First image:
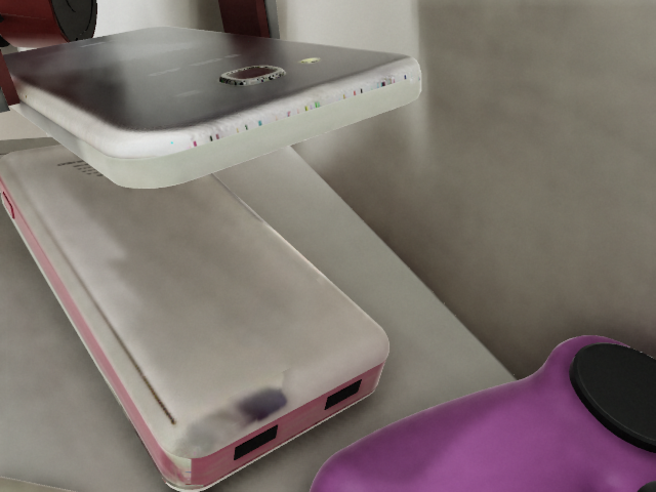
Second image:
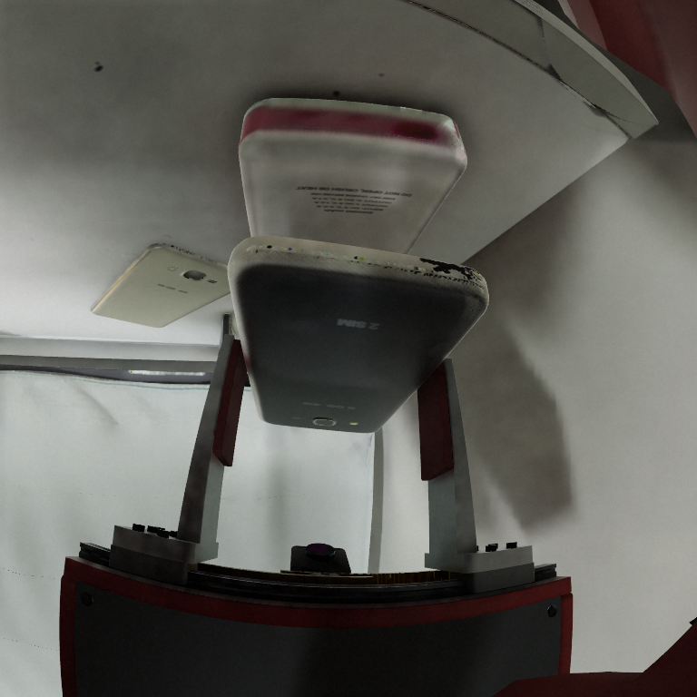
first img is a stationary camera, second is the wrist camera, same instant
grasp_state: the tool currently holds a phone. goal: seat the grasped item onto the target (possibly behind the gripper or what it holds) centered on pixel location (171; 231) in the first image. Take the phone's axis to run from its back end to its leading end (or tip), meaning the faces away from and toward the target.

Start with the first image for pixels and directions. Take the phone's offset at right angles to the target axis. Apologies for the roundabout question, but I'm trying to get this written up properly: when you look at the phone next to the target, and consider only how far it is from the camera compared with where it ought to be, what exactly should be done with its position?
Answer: Move it closer to the camera
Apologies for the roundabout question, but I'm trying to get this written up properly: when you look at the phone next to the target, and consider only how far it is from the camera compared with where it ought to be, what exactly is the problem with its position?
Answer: It's too far from the camera
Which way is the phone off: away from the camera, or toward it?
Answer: away
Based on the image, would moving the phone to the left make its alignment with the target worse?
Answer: Yes
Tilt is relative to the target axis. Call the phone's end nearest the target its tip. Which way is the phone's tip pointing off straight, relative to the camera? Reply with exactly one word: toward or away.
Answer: toward
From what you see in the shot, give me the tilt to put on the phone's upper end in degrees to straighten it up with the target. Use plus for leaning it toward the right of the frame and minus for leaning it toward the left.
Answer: 13°
